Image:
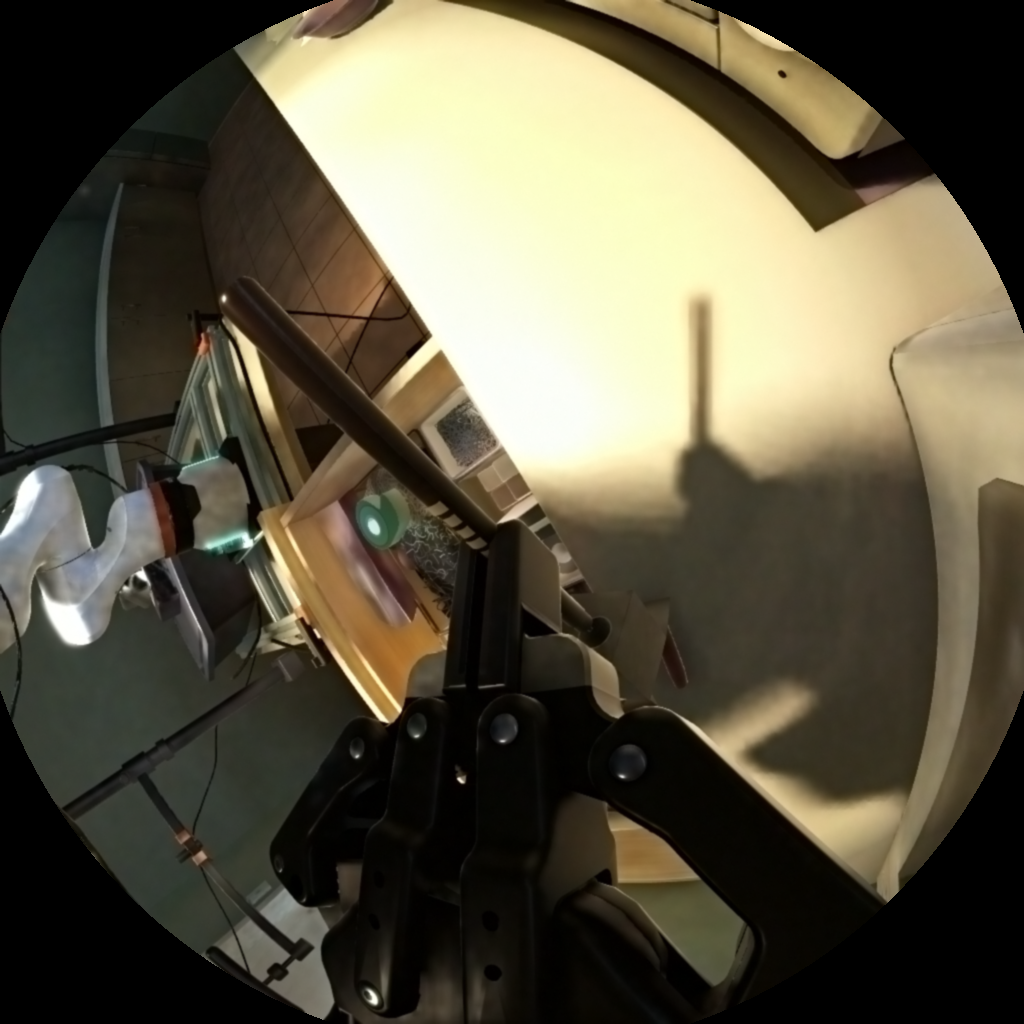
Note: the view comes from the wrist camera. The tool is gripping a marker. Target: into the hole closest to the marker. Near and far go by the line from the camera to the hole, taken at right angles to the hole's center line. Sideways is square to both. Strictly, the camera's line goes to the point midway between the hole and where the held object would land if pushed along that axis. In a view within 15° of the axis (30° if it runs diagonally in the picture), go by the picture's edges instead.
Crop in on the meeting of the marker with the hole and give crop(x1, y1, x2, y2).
crop(520, 570, 640, 690)
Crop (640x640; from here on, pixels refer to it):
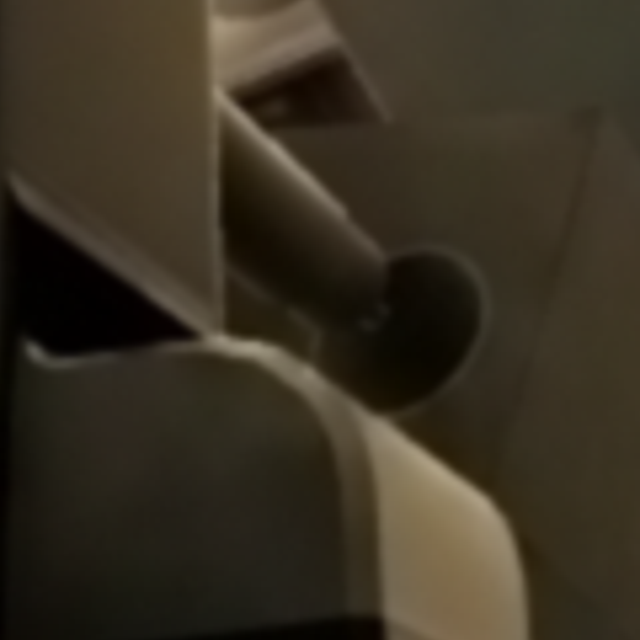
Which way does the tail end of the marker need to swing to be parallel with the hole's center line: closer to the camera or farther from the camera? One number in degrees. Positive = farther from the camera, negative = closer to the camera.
+14
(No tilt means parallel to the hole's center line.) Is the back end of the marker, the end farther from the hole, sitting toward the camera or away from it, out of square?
Toward the camera
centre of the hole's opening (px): [397, 332]
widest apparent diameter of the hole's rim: 189 px
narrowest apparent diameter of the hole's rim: 135 px
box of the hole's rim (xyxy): [316, 252, 482, 415]
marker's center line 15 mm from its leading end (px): [280, 233]
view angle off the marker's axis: 30 degrees
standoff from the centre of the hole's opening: 2.8 mm
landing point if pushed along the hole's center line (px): [398, 339]
